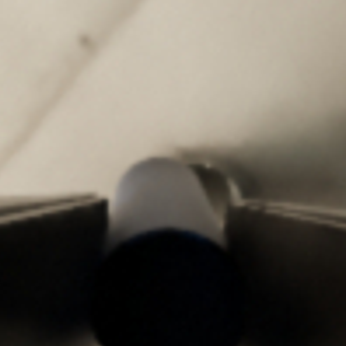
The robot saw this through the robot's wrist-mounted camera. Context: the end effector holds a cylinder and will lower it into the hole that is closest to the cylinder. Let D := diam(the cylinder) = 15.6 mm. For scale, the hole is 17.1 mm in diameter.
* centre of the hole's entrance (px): x=194, y=212
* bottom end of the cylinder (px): x=159, y=200
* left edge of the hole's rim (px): x=145, y=212
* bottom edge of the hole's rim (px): x=194, y=260
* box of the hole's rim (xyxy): [146, 164, 242, 259]
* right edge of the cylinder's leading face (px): x=203, y=200

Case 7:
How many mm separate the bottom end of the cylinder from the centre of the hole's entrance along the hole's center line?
Hard to tell when looking along the axis: roughly 0 to 10 mm. A look from the side would settle it.
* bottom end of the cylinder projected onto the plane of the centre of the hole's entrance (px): x=158, y=199

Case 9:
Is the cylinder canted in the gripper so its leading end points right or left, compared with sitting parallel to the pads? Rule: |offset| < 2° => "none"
none

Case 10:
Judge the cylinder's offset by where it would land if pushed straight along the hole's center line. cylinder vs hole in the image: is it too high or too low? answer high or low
high
